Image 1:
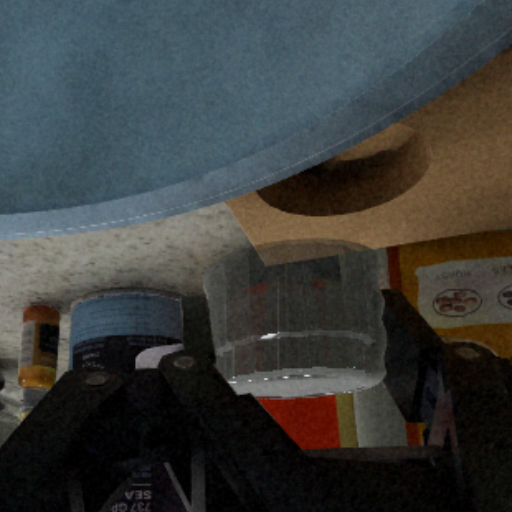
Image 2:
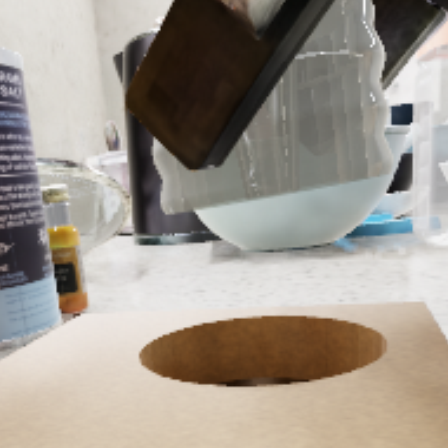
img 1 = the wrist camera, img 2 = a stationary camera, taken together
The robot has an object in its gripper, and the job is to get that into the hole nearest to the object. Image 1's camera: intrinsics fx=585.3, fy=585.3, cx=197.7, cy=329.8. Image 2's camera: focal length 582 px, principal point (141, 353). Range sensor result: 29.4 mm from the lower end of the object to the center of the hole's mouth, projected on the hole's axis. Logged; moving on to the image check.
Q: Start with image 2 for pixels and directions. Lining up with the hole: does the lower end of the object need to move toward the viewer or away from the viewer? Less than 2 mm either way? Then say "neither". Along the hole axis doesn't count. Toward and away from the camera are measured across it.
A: Toward
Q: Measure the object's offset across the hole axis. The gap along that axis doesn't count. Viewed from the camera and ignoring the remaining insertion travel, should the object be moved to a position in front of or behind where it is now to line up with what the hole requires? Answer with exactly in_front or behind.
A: in_front
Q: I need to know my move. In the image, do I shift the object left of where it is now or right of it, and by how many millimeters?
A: Left of it, 4.5 mm
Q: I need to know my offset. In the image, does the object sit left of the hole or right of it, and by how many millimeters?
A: Right of it, 4.5 mm
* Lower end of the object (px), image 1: (289, 269)
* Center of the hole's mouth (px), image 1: (339, 174)
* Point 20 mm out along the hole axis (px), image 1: (345, 234)
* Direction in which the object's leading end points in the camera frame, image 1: [-0.03, -0.97, 0.23]
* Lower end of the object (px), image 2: (272, 196)
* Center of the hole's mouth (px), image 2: (258, 344)
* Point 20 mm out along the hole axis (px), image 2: (253, 248)
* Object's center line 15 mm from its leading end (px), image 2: (263, 125)
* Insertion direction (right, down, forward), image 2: [0.11, 0.96, 0.27]
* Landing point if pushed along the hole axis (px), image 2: (278, 324)
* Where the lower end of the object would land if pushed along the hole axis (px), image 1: (283, 181)
